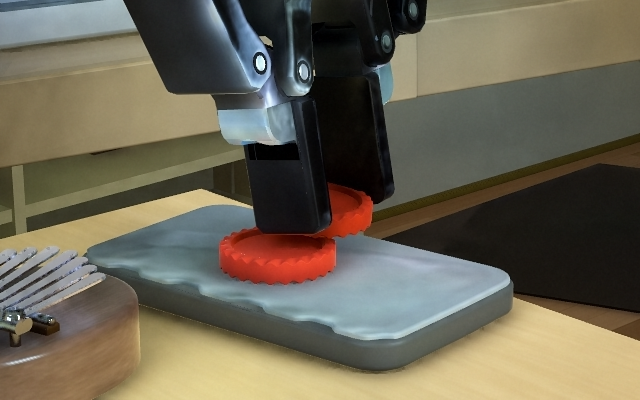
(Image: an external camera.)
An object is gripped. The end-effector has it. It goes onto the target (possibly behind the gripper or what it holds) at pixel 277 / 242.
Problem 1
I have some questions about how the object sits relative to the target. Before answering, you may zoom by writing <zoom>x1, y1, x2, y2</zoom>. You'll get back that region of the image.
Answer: <zoom>160, 60, 460, 360</zoom>
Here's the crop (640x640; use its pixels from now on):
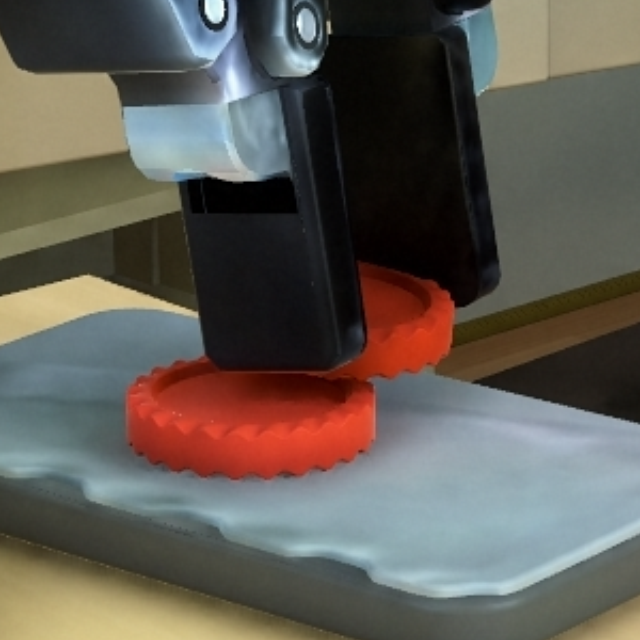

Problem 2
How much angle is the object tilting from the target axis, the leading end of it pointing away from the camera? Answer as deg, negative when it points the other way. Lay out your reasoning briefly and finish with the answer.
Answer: If it were straight, the object would be seen about 72° from end-on
It's seen about 70° from end-on
Its back end leans 72 - 70 = 2° closer to the camera, so its leading end points farther from the camera
Answer: 2

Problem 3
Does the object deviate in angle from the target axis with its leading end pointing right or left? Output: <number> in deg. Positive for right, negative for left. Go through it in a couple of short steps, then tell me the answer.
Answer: Leading end at (329, 339)
10 mm back along its center line: (334, 267)
If it were straight, that would be at (329, 266)
The difference has a component of 5.2 px right
At about 7.64 px/mm, that's 5.2 / 7.64 = 0.7 mm
Its back end leans asin(0.7 / 10) = 4° that way, so its leading end points left
Answer: -4

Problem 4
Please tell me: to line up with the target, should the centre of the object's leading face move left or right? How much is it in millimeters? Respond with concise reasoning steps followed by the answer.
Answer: Leading end at (329, 339), target at (250, 389)
Gap along the axis ≈ 2.3 mm
Pushed straight on, it lands at (329, 355)
Its miss has a component of 79.3 px right
Scale that way ≈ 7.68 px/mm
Offset = 79.3 / 7.68 = 10.3 mm
Answer: left, 10.3 mm

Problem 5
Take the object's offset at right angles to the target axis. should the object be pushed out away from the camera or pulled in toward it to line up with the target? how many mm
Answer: pulled in toward the camera, 13.4 mm

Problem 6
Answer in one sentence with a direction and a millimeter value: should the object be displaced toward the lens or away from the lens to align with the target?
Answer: It should be displaced 13.4 mm toward the lens.
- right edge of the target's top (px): (376, 388)
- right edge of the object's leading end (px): (450, 345)
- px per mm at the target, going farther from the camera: 2.5
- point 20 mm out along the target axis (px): (249, 239)
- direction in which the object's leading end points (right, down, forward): [-0.07, 0.94, 0.33]
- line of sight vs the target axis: 71°
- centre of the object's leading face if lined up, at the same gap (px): (250, 372)
